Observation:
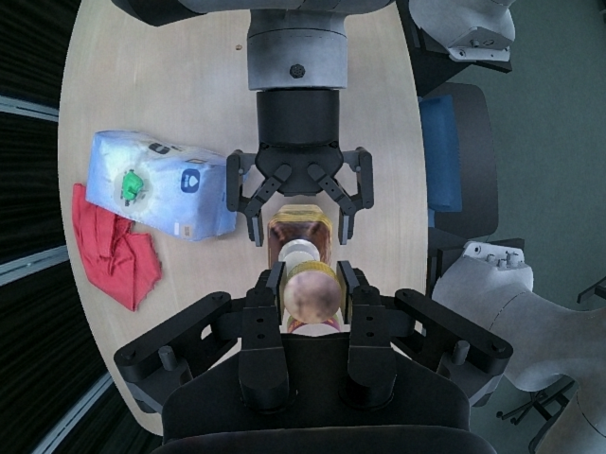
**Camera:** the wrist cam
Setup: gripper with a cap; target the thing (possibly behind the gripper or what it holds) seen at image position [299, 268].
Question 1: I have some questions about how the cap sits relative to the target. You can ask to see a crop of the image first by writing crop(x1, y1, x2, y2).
crop(260, 240, 360, 340)
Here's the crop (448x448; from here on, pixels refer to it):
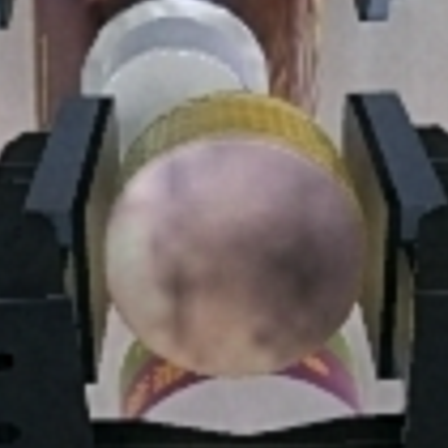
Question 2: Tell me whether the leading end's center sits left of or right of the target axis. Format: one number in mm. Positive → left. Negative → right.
-8
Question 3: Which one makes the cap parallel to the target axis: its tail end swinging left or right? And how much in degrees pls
right, 1 degree
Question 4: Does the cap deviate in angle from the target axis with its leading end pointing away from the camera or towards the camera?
away
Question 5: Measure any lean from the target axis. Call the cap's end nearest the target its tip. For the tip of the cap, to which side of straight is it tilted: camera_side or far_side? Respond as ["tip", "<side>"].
["tip", "far_side"]
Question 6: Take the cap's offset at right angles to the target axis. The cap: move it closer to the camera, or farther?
Closer
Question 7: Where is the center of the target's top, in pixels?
(174, 127)
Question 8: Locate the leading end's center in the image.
(232, 207)
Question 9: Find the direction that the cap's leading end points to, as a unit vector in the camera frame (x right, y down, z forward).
[0.02, -0.06, 1.00]
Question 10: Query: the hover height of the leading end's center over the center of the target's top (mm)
24 mm
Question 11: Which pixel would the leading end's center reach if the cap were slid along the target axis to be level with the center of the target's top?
(226, 149)
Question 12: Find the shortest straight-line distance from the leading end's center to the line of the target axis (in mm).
9 mm
